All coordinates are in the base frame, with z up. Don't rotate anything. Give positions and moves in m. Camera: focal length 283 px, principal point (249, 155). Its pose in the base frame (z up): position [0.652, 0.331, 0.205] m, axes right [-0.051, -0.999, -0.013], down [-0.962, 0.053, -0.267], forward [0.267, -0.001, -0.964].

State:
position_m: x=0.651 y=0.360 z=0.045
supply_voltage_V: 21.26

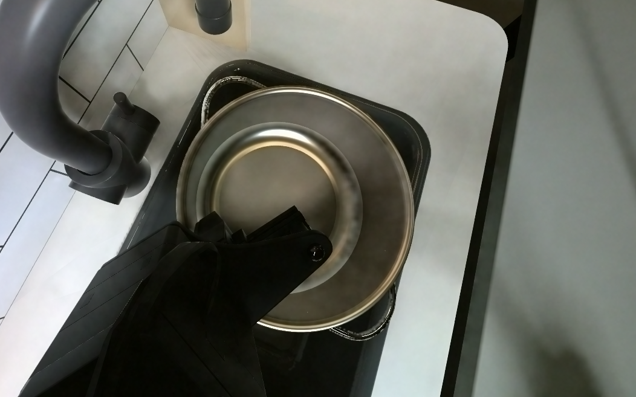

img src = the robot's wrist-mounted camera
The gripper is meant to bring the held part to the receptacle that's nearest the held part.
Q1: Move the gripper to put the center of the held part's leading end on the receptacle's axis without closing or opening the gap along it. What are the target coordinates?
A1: x=0.634 y=0.367 z=0.045
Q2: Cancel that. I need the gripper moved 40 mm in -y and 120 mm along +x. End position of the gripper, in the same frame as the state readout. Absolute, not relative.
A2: x=0.771 y=0.320 z=0.045
